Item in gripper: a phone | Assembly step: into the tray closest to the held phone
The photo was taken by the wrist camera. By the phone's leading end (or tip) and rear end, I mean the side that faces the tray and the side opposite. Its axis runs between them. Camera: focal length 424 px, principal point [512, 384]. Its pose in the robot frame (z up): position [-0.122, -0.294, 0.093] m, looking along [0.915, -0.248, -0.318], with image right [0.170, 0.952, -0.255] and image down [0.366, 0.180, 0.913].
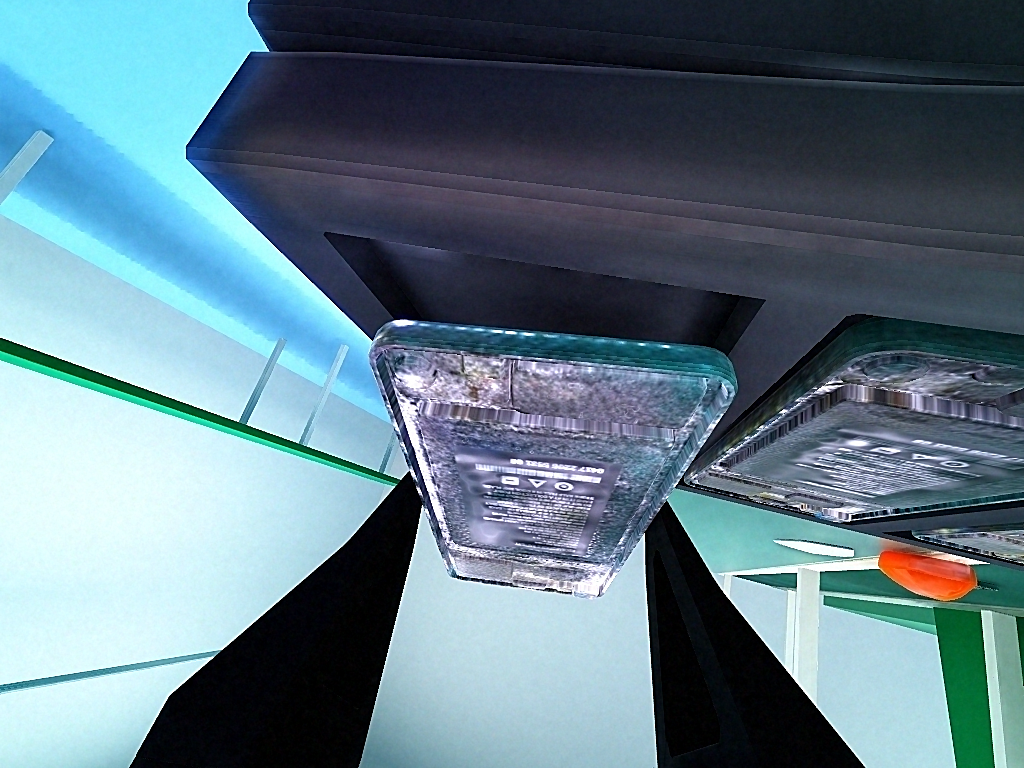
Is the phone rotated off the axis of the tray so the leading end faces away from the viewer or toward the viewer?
Away
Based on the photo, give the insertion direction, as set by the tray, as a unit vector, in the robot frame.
[0.00, 0.00, -1.00]
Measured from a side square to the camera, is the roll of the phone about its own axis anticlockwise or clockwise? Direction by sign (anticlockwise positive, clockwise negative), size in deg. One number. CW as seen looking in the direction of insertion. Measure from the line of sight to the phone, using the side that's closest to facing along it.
0
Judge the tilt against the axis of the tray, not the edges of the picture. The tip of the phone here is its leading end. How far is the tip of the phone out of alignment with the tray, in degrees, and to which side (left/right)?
7 degrees, left
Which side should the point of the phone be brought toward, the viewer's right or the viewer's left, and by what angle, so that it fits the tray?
The viewer's right, 7°
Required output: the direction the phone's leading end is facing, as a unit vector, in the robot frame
[0.32, -0.18, -0.93]
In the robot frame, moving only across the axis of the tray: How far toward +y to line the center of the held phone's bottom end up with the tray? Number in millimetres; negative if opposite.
0.0
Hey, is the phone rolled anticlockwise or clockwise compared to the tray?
Clockwise
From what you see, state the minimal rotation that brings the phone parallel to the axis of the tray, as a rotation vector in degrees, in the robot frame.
[10, 19, 0]
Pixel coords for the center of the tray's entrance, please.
[556, 407]
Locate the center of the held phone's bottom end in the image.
[533, 503]
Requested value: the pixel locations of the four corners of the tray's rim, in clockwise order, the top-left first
[322, 231], [778, 280], [645, 474], [497, 441]
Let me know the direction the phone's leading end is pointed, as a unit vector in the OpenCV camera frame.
[0.12, -0.76, 0.63]
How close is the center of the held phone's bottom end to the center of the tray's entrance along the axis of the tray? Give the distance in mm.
36.2 mm
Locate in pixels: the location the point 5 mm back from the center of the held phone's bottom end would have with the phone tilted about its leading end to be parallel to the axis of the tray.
[529, 518]
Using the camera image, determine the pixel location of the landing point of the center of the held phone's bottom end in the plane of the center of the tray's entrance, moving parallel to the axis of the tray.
[556, 407]
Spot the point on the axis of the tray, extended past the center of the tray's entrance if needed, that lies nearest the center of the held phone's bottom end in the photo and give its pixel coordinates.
[533, 503]
